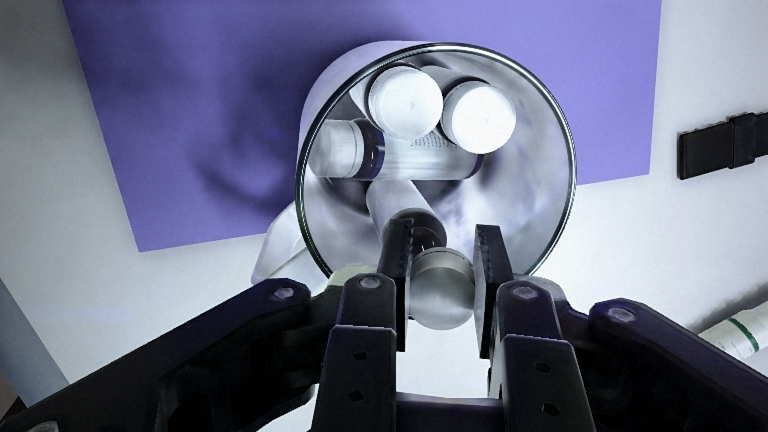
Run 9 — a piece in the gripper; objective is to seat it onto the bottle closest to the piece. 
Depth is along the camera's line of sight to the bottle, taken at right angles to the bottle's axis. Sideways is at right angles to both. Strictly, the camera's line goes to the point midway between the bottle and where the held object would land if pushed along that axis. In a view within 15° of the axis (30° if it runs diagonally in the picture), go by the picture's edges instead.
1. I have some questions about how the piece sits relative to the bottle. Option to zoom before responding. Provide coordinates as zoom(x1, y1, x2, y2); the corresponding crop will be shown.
zoom(380, 210, 500, 330)
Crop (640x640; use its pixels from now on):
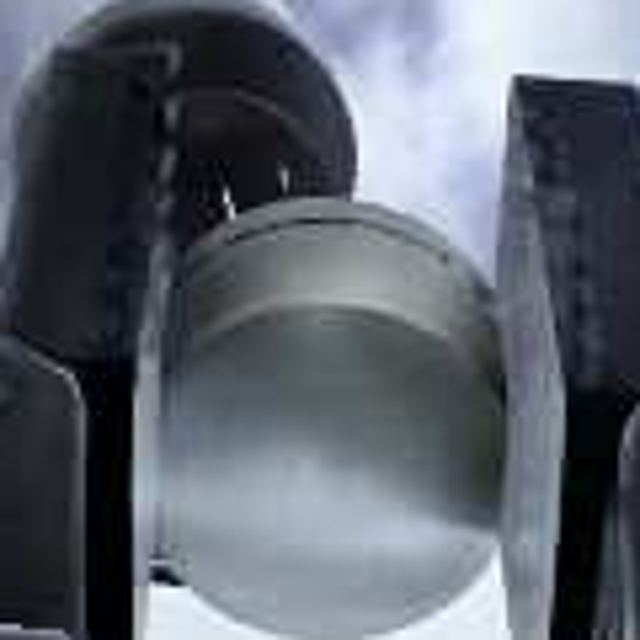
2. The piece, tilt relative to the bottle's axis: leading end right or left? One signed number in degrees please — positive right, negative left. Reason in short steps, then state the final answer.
Leading end at (323, 364)
10 mm back along its center line: (325, 448)
If it were straight, that would be at (368, 444)
The difference has a component of 39.9 px left
At about 18.24 px/mm, that's 39.9 / 18.24 = 2.2 mm
Its back end leans asin(2.2 / 10) = 13° that way, so its leading end points right
=> 13
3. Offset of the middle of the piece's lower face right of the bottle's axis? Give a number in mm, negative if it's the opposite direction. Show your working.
Leading end at (323, 364), bottle at (218, 228)
Gap along the axis ≈ 21.3 mm
Pushed straight on, it lands at (244, 221)
Its miss has a component of 26.7 px right
Scale that way ≈ 15.24 px/mm
Offset = 26.7 / 15.24 = 1.8 mm
=> 1.8
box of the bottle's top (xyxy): [96, 114, 337, 339]
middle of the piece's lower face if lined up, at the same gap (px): (294, 372)
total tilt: 14°
